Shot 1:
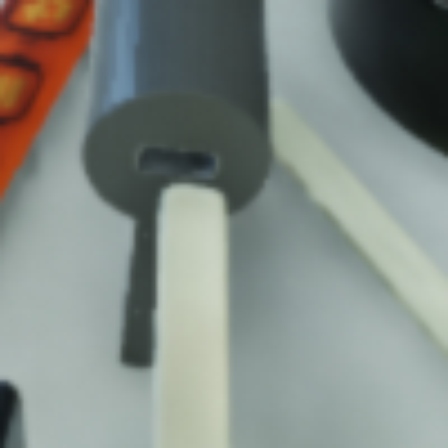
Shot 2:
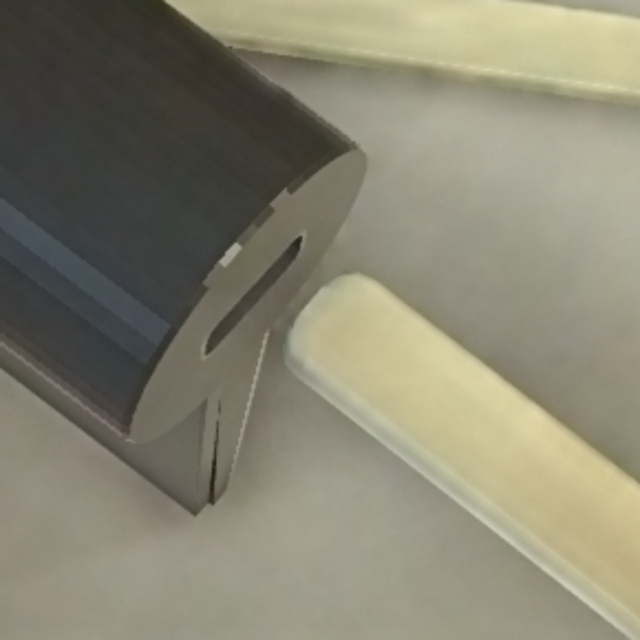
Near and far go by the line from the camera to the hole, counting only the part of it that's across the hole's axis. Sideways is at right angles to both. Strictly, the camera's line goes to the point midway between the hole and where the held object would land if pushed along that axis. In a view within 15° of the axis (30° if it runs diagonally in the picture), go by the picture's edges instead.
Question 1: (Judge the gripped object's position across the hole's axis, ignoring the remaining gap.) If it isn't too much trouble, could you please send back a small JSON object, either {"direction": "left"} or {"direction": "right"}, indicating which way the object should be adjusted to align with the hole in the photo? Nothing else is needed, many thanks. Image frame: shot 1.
{"direction": "left"}

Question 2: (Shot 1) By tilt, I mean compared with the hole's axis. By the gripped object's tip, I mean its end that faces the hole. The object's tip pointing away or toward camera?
toward

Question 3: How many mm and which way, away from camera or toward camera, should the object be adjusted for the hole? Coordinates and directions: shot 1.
2 mm toward the camera.

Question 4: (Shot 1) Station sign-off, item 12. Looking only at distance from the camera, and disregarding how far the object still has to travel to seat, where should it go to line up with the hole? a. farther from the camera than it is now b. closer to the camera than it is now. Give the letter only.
b

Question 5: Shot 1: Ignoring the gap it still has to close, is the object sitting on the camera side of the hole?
No
